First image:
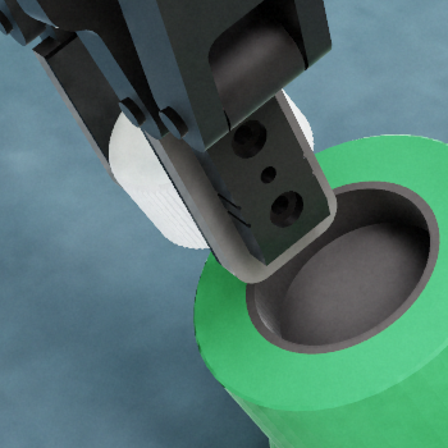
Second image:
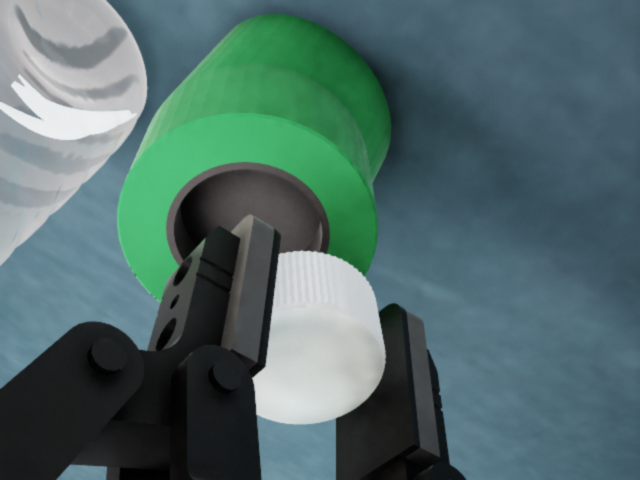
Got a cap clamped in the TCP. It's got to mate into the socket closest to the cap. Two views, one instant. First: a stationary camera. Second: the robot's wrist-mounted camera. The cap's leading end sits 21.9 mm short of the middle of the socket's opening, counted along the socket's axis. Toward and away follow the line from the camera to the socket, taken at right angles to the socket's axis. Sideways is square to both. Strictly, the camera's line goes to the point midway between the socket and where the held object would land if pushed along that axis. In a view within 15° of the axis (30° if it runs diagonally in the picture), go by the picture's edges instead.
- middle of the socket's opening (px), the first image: (339, 265)
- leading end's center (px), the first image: (233, 176)
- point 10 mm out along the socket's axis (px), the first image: (316, 233)
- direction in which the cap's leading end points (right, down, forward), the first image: [0.57, 0.57, 0.60]
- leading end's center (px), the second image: (300, 312)
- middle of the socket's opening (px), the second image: (248, 235)
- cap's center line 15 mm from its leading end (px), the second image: (303, 360)
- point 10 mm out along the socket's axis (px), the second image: (245, 259)
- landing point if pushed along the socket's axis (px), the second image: (300, 256)
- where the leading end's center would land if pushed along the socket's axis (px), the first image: (286, 245)

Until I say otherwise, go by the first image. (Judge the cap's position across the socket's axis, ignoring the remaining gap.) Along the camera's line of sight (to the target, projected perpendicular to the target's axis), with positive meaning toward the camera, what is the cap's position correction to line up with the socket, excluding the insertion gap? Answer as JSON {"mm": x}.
{"mm": 12.5}

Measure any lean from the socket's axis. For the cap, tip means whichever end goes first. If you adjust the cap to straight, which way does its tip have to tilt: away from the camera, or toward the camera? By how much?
Away from the camera, 3 degrees

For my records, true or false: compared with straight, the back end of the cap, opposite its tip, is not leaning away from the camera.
False
